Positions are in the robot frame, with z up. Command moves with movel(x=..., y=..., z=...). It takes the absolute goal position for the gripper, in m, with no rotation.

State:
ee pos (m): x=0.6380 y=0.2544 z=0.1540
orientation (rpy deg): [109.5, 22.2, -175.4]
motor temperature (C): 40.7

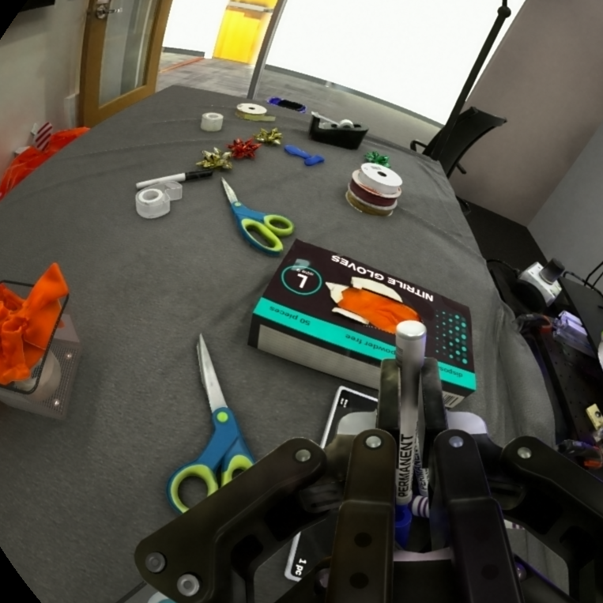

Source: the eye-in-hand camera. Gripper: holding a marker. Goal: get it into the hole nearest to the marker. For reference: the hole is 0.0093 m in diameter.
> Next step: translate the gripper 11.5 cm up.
movel(x=0.6380, y=0.2544, z=0.2690)
